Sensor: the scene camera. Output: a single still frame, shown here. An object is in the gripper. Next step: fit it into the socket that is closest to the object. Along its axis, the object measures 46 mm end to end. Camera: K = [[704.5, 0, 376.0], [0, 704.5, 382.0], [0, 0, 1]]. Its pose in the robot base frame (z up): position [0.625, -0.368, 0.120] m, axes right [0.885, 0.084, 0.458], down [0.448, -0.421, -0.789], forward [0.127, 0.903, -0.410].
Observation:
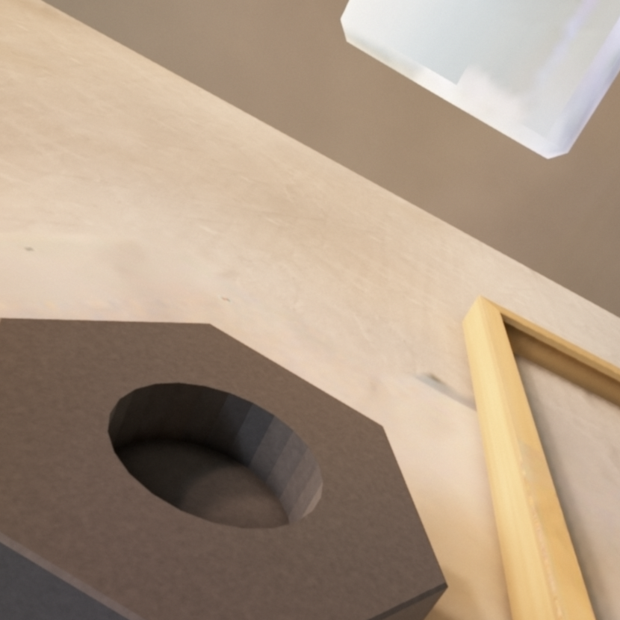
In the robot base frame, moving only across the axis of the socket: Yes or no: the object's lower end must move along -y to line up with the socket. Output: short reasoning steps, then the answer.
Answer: Move right ≈ -7.5 mm, along [1.00, 0.00, 0.00]
Move farther from the camera ≈ 3.3 mm, along [0.00, 1.00, 0.00]
y: -7.5 × 0.0 + 3.3 × 1.0 = 3.3 mm
Answer: No

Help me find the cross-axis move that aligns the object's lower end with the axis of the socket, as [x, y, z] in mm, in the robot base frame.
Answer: [-7.5, 3.3, 0.0]

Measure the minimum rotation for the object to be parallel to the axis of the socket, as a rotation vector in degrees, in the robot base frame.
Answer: [2, -1, 0]

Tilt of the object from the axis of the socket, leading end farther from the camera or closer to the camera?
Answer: Closer

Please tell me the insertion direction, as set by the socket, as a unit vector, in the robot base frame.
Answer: [0.00, 0.00, -1.00]

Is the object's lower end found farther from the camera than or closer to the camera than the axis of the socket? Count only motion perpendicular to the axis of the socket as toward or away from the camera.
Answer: Closer

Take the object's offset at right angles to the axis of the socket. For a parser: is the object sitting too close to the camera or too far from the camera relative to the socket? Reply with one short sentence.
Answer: It is too close to the camera.
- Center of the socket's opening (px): [222, 449]
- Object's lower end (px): [449, 101]
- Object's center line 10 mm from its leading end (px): [485, 34]
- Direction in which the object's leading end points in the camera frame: [-0.47, 0.80, 0.37]
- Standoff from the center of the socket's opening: 75.0 mm
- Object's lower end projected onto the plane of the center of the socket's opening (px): [253, 474]
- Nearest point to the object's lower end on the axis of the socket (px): [405, 74]
